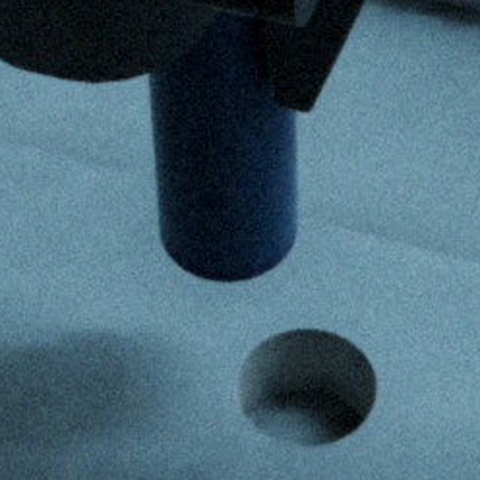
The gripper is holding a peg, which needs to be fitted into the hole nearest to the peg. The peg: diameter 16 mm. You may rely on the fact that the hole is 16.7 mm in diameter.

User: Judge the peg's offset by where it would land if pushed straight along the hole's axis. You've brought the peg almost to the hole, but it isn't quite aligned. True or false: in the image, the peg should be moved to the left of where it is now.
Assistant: False

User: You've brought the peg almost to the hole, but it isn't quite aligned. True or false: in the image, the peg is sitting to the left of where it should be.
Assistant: True

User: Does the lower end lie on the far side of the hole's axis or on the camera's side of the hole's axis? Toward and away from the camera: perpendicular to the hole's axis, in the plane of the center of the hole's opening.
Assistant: Far side

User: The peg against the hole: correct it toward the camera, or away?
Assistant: toward the camera

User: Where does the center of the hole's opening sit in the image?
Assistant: (306, 386)

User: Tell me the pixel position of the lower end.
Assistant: (228, 228)

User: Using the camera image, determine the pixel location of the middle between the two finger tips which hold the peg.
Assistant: (234, 57)

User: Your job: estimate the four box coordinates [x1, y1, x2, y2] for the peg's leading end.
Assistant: [159, 173, 297, 284]

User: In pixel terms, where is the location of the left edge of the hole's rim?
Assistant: (236, 386)

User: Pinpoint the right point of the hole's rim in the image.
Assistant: (375, 386)

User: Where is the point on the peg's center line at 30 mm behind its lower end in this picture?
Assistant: (221, 64)

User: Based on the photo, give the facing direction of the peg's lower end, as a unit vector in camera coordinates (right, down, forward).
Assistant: [0.09, 0.55, 0.83]

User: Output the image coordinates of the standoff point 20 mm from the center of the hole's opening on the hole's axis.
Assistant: (307, 293)

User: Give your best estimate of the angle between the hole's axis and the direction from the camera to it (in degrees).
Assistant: 33.0 degrees

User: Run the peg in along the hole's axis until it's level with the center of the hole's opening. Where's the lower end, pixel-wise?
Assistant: (231, 350)

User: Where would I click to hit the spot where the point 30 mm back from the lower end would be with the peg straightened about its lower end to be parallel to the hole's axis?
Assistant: (224, 66)

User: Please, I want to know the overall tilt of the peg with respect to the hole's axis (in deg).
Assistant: 0.8 degrees
